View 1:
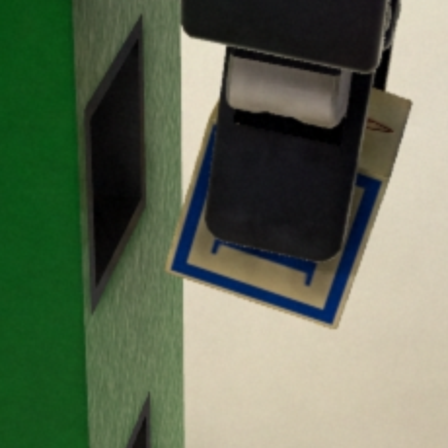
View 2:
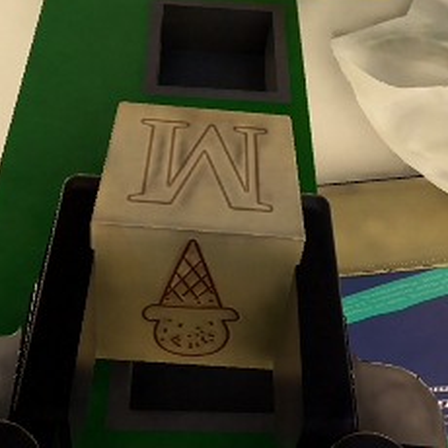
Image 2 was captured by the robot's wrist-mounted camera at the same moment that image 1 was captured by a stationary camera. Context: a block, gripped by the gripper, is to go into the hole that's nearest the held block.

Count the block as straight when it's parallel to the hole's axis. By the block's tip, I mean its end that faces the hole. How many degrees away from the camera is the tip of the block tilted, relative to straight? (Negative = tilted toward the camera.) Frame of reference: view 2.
-14°

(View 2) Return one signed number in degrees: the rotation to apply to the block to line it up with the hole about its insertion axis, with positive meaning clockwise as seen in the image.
-2

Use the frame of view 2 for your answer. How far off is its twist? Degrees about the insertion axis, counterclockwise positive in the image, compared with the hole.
-2

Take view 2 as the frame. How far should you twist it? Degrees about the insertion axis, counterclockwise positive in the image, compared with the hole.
+2

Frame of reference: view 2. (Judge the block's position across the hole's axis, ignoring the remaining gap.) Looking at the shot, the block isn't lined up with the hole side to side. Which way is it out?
Left

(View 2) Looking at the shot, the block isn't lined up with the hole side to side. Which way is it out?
Left

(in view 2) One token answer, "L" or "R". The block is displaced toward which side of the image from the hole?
L
